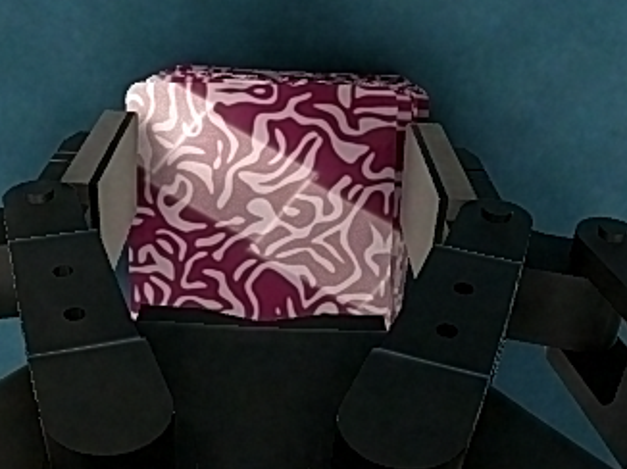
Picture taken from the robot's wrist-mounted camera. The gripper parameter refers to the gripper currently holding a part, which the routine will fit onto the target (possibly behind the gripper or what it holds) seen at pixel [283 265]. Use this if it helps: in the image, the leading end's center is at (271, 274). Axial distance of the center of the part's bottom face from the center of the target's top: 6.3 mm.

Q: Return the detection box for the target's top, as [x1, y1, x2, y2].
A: [157, 68, 432, 422]
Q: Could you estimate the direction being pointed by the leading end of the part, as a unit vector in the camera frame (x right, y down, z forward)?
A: [0.02, -0.09, 1.00]
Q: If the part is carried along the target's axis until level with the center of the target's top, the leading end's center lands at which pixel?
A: (271, 262)
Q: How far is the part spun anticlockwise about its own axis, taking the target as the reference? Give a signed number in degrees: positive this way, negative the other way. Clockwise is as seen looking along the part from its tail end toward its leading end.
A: 1
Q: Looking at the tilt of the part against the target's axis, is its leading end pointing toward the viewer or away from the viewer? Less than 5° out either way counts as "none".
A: away
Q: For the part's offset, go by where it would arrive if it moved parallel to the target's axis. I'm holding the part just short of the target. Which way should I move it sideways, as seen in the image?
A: Right.
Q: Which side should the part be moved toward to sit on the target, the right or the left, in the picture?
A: right
